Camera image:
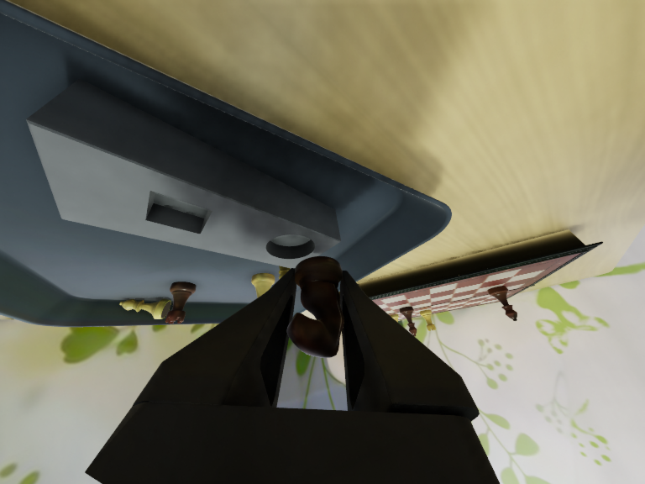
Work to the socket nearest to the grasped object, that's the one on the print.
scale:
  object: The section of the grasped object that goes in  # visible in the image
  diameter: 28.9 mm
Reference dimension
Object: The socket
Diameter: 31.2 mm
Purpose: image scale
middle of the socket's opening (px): [290, 248]
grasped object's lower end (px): [317, 268]
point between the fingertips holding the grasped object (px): [318, 277]
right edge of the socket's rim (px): [315, 246]
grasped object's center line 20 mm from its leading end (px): [320, 300]
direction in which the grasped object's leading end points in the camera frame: [-0.10, -0.77, 0.63]
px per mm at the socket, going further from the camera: 0.8
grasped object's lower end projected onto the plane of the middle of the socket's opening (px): [315, 246]
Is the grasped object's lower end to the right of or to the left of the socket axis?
right
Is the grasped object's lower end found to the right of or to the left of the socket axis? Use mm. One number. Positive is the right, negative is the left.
15.9
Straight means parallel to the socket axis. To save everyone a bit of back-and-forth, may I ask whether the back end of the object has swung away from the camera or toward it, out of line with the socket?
Toward
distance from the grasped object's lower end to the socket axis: 15.9 mm
